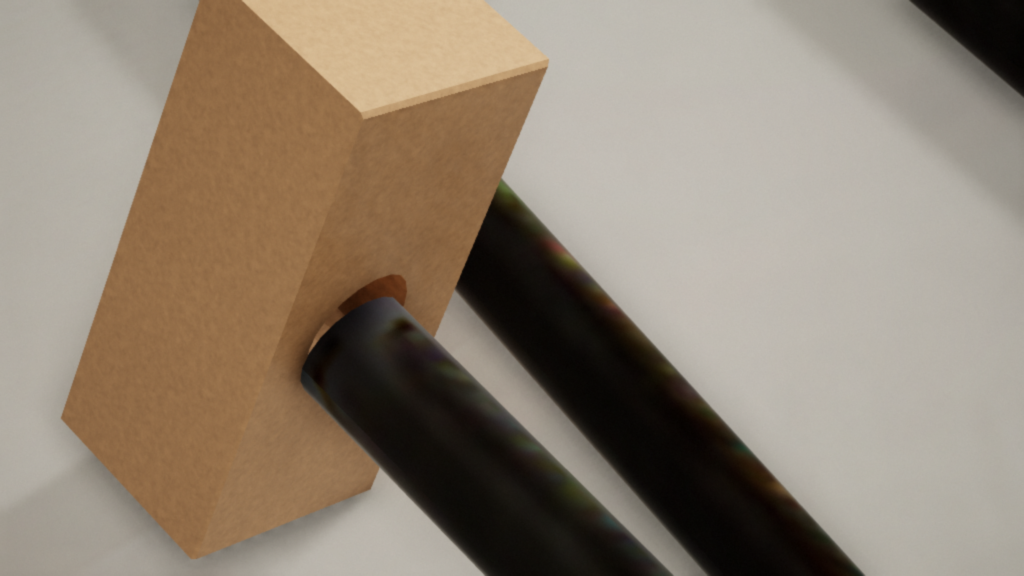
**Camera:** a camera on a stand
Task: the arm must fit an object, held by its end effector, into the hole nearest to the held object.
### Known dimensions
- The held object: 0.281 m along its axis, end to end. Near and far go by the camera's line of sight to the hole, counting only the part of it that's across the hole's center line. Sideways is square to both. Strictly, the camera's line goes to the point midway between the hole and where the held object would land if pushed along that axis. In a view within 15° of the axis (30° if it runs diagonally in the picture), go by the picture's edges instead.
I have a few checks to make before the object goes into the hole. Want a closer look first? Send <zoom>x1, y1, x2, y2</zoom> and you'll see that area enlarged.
<zoom>250, 146, 680, 576</zoom>
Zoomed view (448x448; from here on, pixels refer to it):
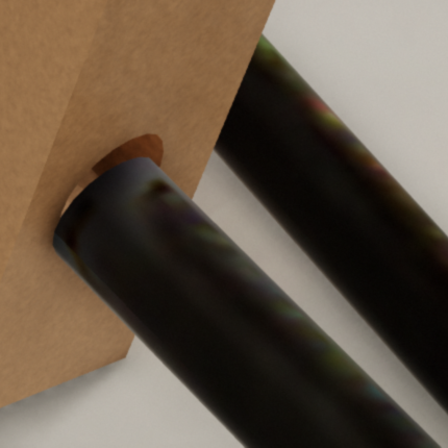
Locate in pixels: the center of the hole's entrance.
[113, 187]
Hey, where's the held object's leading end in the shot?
[104, 206]
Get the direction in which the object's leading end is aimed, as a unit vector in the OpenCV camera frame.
[-0.64, -0.62, 0.45]
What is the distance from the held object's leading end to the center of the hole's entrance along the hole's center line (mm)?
1.1 mm
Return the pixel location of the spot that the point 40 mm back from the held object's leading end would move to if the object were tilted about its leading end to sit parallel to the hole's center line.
[291, 392]
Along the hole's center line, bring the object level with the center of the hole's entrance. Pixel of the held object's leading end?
[99, 201]
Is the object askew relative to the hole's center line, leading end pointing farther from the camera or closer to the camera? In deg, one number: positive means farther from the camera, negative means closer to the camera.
+1
